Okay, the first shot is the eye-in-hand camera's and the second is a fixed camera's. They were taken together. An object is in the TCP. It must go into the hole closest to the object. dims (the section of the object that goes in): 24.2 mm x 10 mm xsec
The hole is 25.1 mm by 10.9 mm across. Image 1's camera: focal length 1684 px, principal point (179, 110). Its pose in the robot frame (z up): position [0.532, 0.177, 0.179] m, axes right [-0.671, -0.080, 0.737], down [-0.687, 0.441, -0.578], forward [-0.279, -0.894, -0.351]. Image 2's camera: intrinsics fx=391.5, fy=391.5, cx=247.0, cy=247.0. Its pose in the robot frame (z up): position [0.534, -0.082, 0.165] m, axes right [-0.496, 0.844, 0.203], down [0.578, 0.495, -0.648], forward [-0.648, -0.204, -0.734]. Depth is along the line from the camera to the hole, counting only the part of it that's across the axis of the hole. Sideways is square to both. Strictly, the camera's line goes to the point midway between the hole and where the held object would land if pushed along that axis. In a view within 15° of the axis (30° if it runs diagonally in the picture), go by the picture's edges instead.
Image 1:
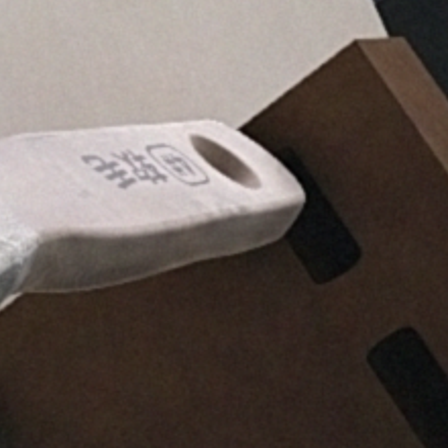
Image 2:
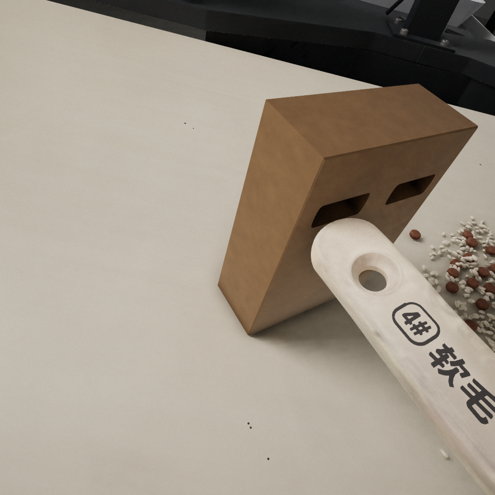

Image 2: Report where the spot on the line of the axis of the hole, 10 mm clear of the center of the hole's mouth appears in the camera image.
(358, 229)

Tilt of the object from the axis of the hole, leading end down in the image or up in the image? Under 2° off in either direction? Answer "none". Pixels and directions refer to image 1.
none

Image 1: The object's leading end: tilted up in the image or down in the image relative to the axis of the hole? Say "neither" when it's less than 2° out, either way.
neither

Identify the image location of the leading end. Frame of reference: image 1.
(258, 176)

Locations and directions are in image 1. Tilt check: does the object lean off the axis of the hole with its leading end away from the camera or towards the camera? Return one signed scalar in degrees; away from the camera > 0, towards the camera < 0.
0.3

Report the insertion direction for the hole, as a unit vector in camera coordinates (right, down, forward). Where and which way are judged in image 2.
[-0.50, -0.71, 0.49]

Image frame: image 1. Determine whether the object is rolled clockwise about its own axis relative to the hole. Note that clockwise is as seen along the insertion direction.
no

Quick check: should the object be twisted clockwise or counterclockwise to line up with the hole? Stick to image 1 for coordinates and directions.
clockwise

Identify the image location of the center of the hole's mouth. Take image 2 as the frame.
(340, 210)

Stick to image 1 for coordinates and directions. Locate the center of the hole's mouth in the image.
(303, 215)

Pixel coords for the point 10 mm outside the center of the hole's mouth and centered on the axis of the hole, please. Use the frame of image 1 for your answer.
(284, 221)

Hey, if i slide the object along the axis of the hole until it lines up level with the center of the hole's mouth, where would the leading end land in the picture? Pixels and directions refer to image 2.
(319, 218)

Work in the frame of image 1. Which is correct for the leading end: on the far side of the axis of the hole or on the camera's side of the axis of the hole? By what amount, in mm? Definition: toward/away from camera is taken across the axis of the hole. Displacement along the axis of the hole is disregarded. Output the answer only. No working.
far side, 4.2 mm

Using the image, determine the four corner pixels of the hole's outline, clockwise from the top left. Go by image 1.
(242, 175), (287, 141), (366, 257), (319, 289)

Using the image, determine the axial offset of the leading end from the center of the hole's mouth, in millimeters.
5.2 mm

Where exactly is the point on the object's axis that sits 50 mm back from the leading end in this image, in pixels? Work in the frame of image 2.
(435, 353)

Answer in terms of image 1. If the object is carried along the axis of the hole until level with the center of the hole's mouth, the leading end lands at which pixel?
(268, 173)

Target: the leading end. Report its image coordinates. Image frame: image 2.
(328, 229)

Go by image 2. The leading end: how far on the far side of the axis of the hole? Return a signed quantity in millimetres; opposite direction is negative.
-6.4

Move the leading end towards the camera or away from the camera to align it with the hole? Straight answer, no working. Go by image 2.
away
